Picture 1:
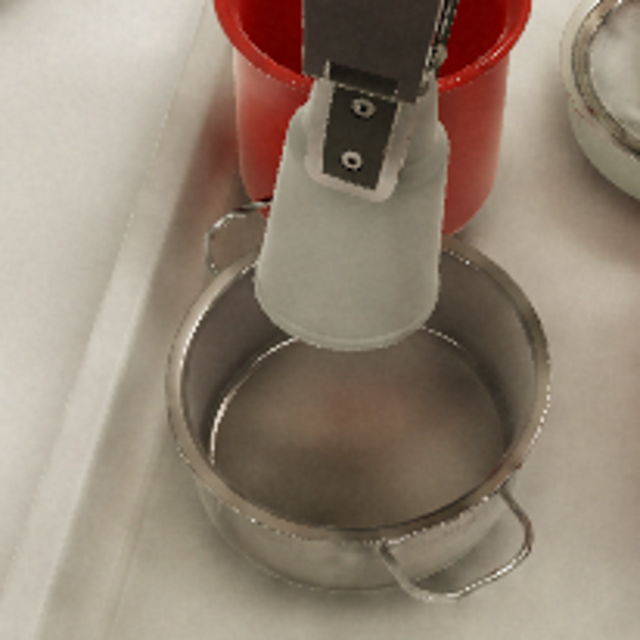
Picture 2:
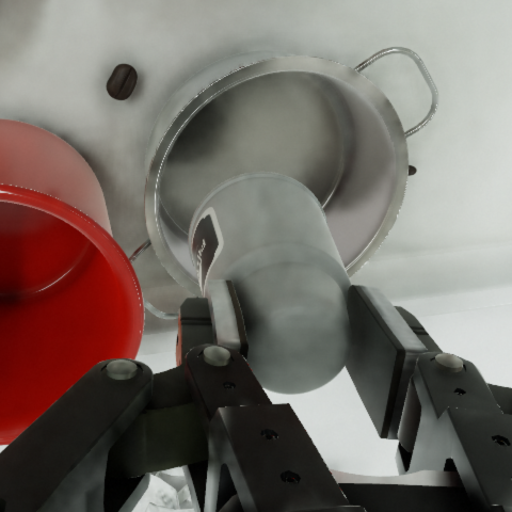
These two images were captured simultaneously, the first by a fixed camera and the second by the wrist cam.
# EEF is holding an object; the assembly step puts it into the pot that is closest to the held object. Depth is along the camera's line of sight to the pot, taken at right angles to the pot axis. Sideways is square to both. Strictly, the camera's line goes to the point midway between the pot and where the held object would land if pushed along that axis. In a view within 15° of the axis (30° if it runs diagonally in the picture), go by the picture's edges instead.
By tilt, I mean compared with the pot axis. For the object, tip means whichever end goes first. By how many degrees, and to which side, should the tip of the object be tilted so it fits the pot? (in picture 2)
5° to the left
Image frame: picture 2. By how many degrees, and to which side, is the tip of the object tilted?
5° to the right
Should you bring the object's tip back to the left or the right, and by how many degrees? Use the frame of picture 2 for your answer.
The left, 5°
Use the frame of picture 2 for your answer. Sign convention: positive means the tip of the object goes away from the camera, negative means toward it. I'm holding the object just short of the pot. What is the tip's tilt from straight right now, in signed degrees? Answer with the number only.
9
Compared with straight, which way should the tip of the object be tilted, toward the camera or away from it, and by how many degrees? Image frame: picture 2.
Toward the camera, 9°
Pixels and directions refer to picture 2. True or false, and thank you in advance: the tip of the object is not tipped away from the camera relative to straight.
False
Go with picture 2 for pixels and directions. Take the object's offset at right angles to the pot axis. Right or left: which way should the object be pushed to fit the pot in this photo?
It should be pushed to the right.
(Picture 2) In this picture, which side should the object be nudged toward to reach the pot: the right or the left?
It should be nudged toward the right.
